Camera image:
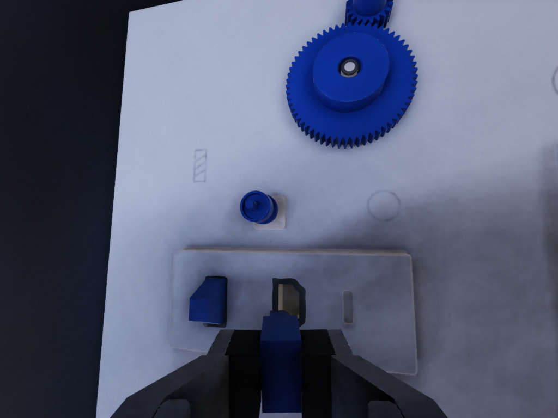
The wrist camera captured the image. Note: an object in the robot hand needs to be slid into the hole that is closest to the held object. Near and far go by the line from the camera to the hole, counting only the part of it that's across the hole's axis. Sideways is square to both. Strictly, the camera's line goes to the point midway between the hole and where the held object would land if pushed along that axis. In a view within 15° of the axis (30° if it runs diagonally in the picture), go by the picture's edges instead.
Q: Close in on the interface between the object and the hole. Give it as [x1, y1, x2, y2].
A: [200, 240, 350, 390]
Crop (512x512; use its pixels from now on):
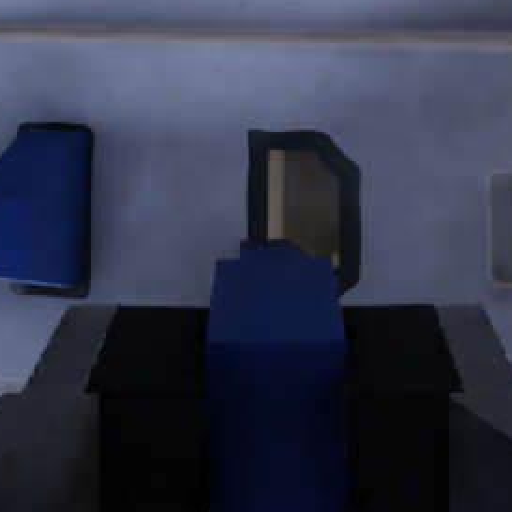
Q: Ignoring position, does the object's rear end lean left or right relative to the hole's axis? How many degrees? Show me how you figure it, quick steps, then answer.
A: Leading end at [276, 309]
20 mm back along its center line: [276, 415]
If it were straight, that would be at [234, 391]
The difference has a component of 48.7 px right
At about 11.18 px/mm, that's 48.7 / 11.18 = 4.4 mm
Its rear end leans asin(4.4 / 20) = 13° that way, so its leading end points left
=> right, 13 degrees
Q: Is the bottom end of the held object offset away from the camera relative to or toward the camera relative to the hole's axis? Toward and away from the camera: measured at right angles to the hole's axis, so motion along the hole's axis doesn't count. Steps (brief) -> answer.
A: Leading end at [276, 309], hole at [302, 219]
Gap along the axis ≈ 16.0 mm
Pushed straight in, it lands at [300, 264]
Its miss has a component of 38.9 px away from the camera
Scale that way ≈ 7.27 px/mm
Offset = 38.9 / 7.27 = 5.4 mm
=> away
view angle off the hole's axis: 18 degrees
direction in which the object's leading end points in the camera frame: [0.01, 0.01, 1.00]
